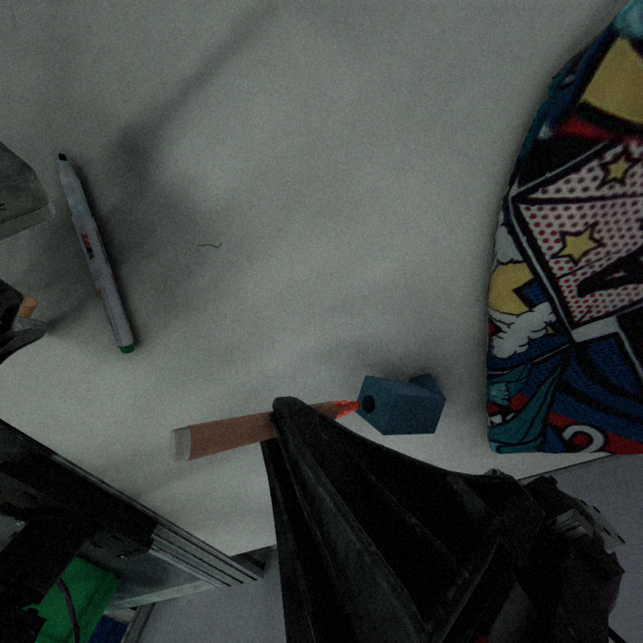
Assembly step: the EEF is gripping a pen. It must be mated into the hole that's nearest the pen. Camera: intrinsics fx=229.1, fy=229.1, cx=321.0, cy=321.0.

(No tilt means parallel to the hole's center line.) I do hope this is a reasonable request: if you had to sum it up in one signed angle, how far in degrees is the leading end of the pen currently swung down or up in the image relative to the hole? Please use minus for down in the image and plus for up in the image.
+10°
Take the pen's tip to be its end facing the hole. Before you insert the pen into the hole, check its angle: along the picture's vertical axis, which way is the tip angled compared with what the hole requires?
Up
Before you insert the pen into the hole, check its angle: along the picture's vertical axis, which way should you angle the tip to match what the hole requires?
Down
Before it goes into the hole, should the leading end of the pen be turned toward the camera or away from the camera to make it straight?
toward
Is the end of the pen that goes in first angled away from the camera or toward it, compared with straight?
away
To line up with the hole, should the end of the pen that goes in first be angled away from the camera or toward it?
toward
